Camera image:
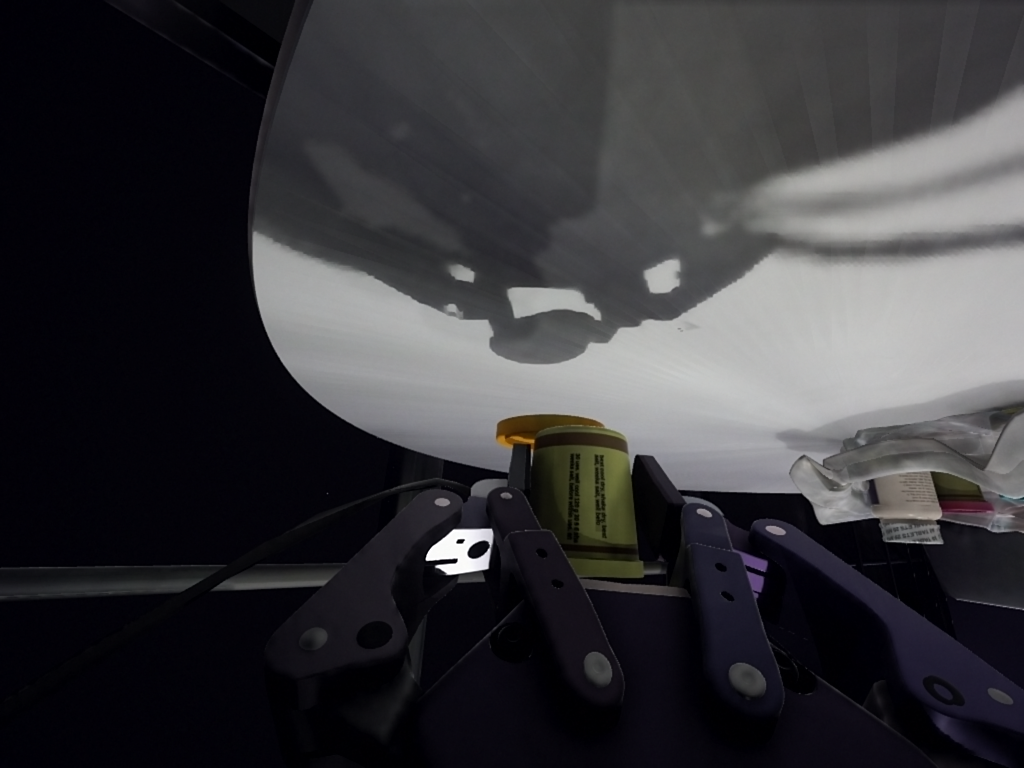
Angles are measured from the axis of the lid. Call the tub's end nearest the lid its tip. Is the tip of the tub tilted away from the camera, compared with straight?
Yes
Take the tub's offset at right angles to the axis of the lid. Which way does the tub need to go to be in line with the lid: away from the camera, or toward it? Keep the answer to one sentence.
It needs to go away from the camera.
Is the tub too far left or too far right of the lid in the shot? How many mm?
Right, 13 mm
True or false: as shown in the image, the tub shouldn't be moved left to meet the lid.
False
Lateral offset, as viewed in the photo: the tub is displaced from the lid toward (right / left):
Right
